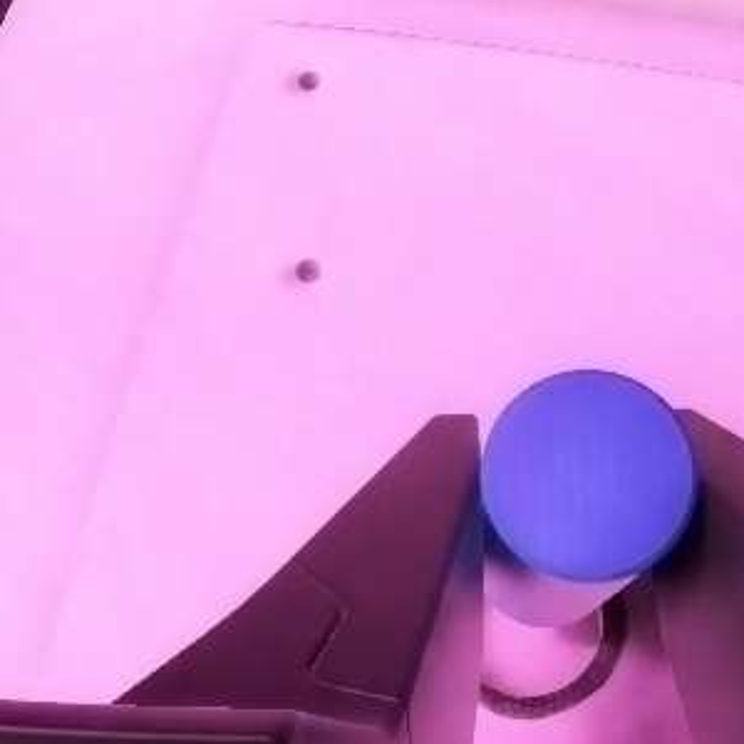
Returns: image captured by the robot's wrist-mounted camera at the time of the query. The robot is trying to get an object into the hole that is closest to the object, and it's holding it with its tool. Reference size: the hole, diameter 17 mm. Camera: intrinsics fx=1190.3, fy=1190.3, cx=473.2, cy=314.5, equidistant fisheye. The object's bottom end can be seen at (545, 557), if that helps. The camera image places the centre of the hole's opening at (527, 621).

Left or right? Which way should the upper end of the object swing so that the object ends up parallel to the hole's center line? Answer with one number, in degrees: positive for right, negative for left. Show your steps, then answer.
Lower end at (545, 557)
30 mm back along its center line: (568, 515)
If it were straight, that would be at (542, 486)
The difference has a component of 24.7 px right
At about 11.28 px/mm, that's 24.7 / 11.28 = 2.2 mm
Its upper end leans asin(2.2 / 30) = 4° that way, so its lower end points left
Answer: -4

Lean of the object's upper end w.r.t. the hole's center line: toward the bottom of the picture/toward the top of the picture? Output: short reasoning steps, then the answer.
Lower end at (545, 557)
30 mm back along its center line: (568, 515)
If it were straight, that would be at (542, 486)
The difference has a component of 29.2 px toward the bottom of the picture
At about 10.85 px/mm, that's 29.2 / 10.85 = 2.7 mm
Its upper end leans asin(2.7 / 30) = 5° that way, so its lower end points toward the top of the picture
Answer: Down

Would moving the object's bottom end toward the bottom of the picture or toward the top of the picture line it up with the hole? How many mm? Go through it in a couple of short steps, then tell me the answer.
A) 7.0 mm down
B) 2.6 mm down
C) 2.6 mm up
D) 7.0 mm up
Lower end at (545, 557), hole at (527, 621)
Gap along the axis ≈ 1.8 mm
Pushed straight in, it lands at (545, 561)
Its miss has a component of 60.2 px toward the top of the picture
Scale that way ≈ 8.58 px/mm
Offset = 60.2 / 8.58 = 7.0 mm
Answer: A

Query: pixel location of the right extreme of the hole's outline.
(603, 619)

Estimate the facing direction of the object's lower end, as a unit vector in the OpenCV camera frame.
[-0.01, 0.32, 0.95]

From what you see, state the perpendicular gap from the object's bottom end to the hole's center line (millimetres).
7.3
